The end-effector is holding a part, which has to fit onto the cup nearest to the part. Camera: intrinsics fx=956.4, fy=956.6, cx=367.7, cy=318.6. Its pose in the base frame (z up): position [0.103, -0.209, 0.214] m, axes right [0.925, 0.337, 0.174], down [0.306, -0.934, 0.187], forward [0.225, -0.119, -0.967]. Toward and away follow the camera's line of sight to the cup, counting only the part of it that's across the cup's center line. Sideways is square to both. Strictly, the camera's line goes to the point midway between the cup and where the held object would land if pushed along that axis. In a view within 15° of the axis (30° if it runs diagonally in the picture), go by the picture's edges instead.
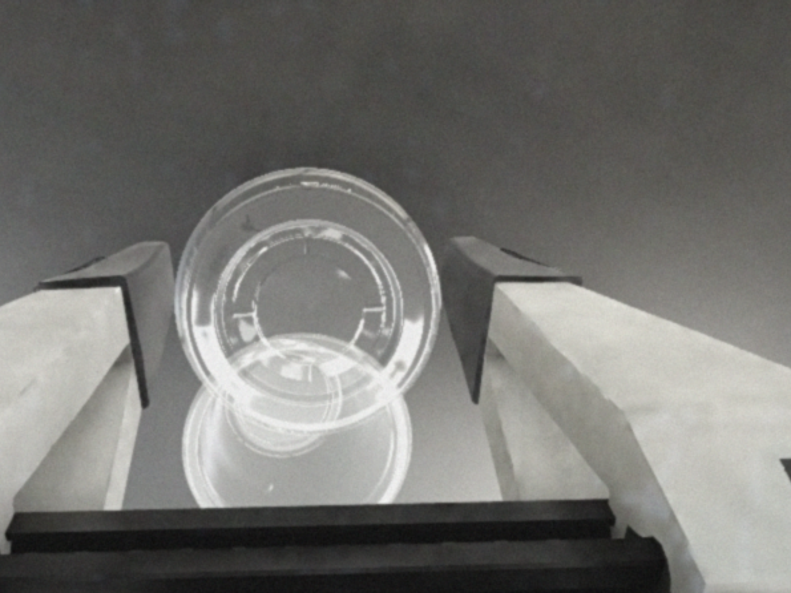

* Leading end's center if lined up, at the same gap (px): (303, 459)

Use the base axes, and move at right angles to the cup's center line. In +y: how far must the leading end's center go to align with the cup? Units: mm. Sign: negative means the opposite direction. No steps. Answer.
-27.4
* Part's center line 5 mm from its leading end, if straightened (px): (311, 310)

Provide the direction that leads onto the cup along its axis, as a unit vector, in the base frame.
[0.00, 0.00, -1.00]

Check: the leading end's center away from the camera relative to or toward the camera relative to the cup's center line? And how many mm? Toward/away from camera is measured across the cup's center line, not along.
Toward, 26.1 mm

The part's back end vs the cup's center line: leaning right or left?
Left

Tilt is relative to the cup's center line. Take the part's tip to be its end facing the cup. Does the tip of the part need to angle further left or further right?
Further left

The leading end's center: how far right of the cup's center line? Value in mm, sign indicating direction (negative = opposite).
12.0

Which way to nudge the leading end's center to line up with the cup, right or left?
Left
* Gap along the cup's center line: 6.5 mm

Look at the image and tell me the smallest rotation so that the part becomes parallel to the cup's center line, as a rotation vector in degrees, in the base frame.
[-2, 6, 0]
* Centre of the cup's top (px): (300, 448)
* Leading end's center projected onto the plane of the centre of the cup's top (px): (304, 299)
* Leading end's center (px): (308, 305)
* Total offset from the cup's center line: 28.7 mm
